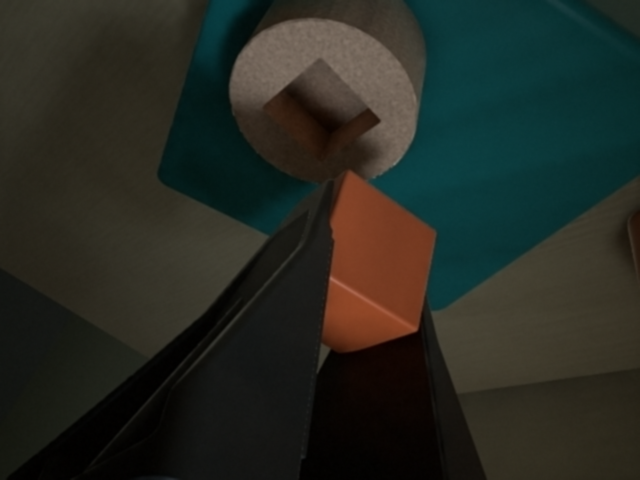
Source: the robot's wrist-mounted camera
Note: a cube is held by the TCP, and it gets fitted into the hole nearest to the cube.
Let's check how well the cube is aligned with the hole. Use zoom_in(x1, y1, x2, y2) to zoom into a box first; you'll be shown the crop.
zoom_in(210, 0, 590, 380)
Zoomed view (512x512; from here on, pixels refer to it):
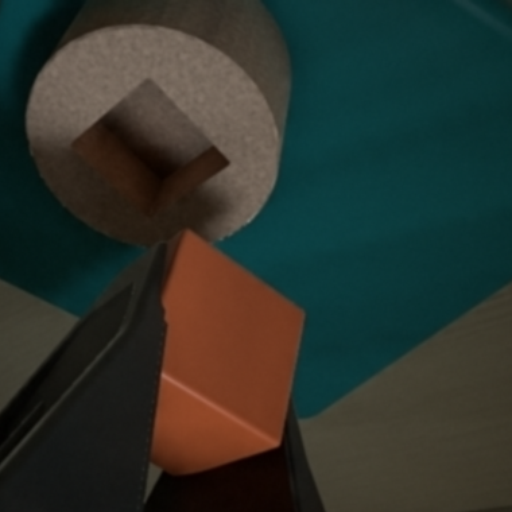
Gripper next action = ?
Tilt the cube's back end 2.5° right and 6.1° to the near side, pivoting on its leading end. Twist it 9.5° clockwise, as seen from its back end. Move the cube 0.0208 m left and 0.0075 m to the far side. Then guide it straight in.
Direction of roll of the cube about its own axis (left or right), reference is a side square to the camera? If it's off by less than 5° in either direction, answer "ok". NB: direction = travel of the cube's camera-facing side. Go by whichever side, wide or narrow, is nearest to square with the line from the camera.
right
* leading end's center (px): (200, 300)
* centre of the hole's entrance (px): (148, 154)
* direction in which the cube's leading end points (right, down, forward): [0.28, -0.78, 0.56]
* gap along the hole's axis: 0.0509 m
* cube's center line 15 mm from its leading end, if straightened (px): (187, 358)
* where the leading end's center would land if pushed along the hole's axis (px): (234, 154)
